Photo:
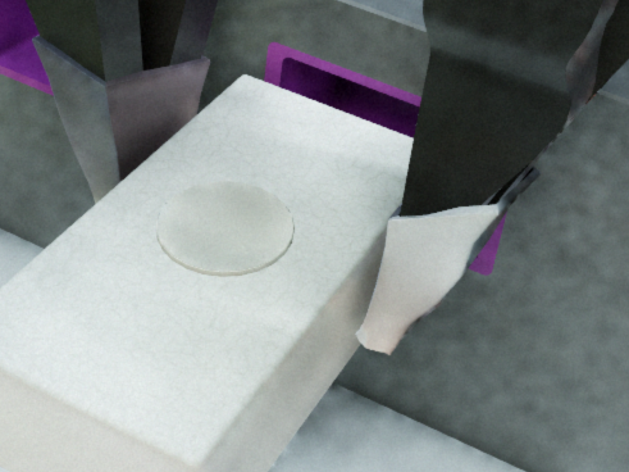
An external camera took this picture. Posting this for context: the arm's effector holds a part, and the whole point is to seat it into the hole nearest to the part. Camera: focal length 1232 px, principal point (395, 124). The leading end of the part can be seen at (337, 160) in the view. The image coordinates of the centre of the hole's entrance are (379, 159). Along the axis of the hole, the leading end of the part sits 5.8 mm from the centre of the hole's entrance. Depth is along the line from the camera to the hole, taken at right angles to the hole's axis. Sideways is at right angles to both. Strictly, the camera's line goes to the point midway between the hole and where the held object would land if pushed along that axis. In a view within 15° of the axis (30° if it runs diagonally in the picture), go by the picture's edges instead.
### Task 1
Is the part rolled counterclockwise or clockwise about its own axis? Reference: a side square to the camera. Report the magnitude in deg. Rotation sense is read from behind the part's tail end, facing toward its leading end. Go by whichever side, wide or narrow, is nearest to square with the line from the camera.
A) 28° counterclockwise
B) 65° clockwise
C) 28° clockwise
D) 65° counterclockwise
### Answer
A
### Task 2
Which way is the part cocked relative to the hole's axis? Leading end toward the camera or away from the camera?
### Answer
Toward
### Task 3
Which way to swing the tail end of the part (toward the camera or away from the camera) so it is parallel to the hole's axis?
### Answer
Toward
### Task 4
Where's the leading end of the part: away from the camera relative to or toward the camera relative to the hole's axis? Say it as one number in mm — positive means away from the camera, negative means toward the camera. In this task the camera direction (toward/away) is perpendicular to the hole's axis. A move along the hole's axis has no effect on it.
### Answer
+2
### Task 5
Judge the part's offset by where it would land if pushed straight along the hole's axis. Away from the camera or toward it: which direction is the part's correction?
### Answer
Toward the camera.
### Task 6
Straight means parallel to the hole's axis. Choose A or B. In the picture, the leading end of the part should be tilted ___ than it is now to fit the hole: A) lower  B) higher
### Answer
A
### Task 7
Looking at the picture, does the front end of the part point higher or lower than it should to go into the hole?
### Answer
higher
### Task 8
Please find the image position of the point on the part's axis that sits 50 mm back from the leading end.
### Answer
(167, 346)
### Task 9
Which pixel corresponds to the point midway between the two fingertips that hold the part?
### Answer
(262, 281)
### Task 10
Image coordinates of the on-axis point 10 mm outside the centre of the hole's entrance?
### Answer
(353, 185)
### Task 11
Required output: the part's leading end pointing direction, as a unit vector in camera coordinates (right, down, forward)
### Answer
[0.44, -0.50, 0.75]
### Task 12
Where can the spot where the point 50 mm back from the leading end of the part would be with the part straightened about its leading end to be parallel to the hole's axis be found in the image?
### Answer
(169, 319)
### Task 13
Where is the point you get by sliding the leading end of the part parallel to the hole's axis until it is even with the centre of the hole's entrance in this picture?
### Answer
(353, 145)
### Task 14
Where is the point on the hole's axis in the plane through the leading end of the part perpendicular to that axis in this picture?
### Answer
(365, 174)
